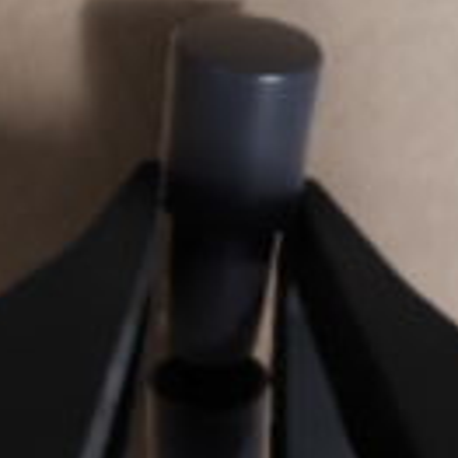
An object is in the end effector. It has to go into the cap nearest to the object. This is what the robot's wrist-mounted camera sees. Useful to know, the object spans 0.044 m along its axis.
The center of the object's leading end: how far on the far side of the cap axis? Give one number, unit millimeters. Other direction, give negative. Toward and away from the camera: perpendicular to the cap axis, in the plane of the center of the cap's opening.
-0.1

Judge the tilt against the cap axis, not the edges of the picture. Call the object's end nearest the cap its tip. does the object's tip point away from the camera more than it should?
yes

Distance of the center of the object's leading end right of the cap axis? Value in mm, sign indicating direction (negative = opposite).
+0.2

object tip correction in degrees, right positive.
6.3

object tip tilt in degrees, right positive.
-6.3

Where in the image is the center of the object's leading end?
(209, 333)

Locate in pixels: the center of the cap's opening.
(208, 376)

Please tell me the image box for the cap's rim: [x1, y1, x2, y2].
[153, 348, 262, 408]

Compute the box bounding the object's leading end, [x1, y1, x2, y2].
[161, 302, 258, 366]

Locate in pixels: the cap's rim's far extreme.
(208, 348)

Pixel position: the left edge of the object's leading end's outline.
(161, 329)

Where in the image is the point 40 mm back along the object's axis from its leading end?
(245, 69)

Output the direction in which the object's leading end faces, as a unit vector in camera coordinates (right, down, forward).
[-0.05, 0.83, 0.56]

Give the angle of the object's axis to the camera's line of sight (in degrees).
49.4 degrees

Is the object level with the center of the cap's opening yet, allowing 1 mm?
no

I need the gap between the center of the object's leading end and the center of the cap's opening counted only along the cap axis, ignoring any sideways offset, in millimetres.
7.3 mm

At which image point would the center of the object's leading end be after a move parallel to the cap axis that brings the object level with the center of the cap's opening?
(209, 377)

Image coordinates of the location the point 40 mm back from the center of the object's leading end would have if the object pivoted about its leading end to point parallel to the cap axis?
(207, 49)
